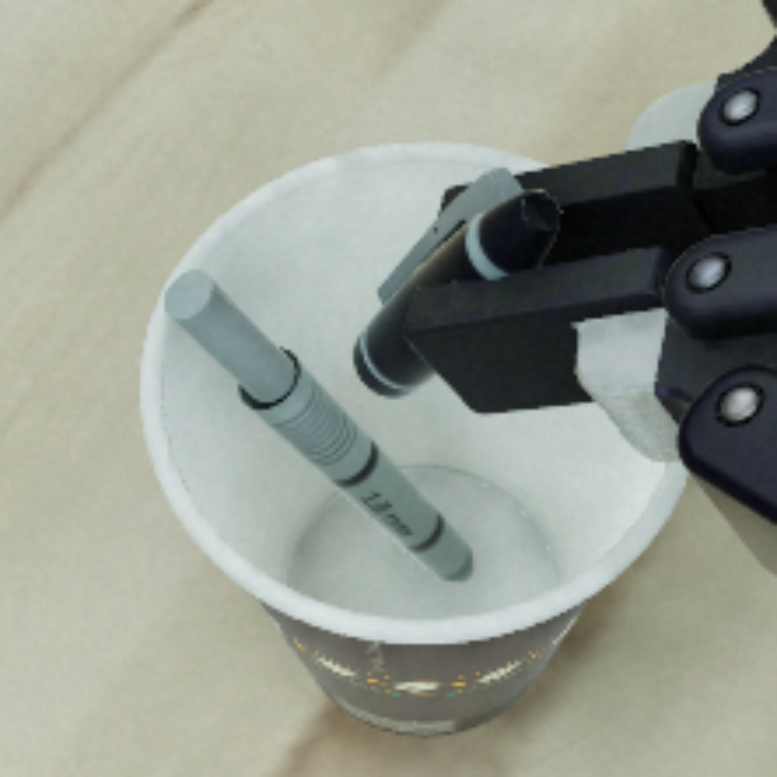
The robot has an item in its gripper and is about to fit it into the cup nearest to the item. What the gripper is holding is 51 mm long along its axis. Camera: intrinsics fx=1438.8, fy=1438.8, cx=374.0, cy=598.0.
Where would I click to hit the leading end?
(390, 361)

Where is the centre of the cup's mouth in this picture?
(418, 373)

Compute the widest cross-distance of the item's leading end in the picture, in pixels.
83

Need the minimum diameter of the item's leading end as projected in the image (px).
70

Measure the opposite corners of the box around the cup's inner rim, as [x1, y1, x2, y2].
[158, 153, 683, 619]

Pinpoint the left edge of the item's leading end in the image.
(351, 357)

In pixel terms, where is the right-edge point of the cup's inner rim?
(685, 358)

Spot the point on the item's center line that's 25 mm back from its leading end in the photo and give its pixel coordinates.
(456, 295)

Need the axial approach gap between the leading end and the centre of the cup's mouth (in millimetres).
3.8

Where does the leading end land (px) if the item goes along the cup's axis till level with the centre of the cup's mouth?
(390, 373)

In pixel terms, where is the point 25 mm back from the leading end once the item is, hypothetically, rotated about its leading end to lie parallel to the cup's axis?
(383, 272)

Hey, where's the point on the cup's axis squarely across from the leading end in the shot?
(418, 361)

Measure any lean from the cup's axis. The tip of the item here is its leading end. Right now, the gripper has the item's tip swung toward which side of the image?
Left

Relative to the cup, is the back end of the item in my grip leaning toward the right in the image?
Yes

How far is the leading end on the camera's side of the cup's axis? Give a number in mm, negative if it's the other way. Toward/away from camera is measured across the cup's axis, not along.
-0.3

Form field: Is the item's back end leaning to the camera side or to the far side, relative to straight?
The back end leans 7° to the camera side.

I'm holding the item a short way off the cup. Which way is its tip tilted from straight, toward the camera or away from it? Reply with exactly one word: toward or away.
away
